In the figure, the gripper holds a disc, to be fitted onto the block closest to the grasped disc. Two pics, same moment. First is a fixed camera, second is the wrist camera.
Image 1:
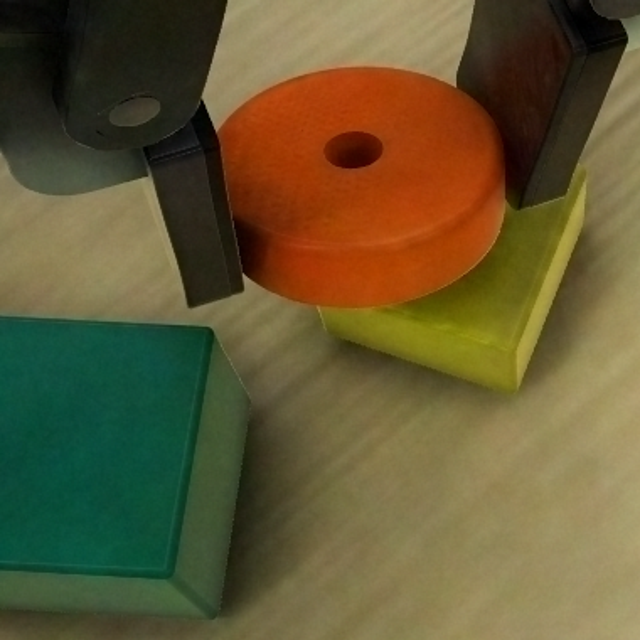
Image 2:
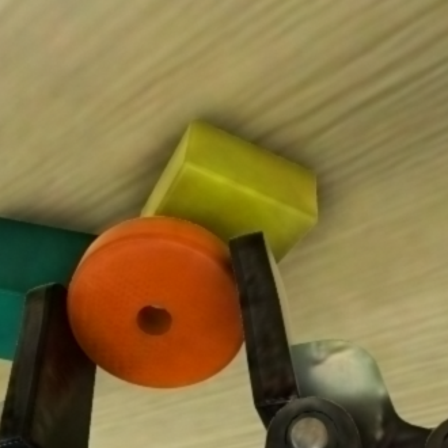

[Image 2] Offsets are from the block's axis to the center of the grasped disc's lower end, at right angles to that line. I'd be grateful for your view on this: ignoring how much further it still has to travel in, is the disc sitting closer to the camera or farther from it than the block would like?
farther
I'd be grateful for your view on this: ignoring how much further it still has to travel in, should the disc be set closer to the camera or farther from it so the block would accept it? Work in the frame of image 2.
closer
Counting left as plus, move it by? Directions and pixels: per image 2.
-10.5 mm
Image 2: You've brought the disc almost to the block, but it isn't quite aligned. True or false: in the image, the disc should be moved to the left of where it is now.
False
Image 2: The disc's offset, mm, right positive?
-10.5 mm
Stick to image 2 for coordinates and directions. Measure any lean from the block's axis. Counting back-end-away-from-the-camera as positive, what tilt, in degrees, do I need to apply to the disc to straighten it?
19.1 degrees
